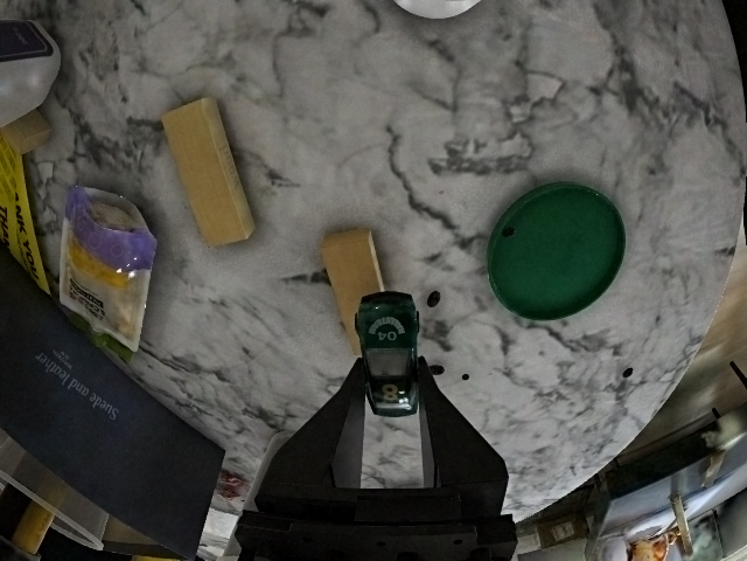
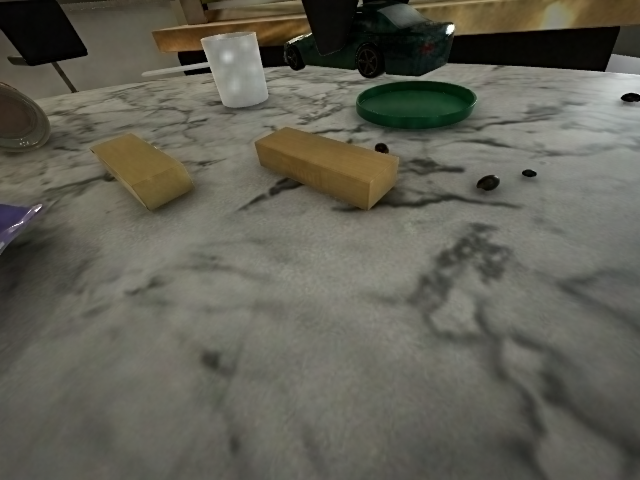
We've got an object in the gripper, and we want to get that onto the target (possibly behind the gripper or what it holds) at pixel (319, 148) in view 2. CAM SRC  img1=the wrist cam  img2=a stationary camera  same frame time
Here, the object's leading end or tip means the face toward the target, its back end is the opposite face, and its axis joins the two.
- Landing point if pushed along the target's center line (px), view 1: [390, 307]
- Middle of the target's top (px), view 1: [360, 304]

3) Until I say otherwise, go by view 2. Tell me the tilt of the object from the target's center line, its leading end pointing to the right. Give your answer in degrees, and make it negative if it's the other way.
1

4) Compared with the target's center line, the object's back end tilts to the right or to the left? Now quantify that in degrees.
Left, 1°
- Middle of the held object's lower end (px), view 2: [345, 67]
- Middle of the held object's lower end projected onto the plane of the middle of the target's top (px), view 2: [346, 139]

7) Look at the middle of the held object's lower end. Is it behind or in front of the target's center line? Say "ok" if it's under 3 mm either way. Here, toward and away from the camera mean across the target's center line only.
Behind

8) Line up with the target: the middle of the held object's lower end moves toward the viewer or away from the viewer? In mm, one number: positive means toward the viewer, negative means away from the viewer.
8.8
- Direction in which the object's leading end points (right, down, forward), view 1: [0.05, -0.53, 0.85]

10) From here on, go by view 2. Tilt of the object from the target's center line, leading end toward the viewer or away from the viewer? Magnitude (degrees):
0°
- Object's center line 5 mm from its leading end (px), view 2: [345, 52]
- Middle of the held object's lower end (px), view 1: [390, 345]
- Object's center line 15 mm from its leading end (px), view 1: [389, 368]

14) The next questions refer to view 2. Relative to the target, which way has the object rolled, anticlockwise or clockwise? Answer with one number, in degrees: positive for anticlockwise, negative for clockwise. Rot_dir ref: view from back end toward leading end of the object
-6
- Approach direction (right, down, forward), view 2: [0.08, 0.69, 0.72]
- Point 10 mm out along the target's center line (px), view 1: [359, 315]
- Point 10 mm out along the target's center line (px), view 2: [317, 128]
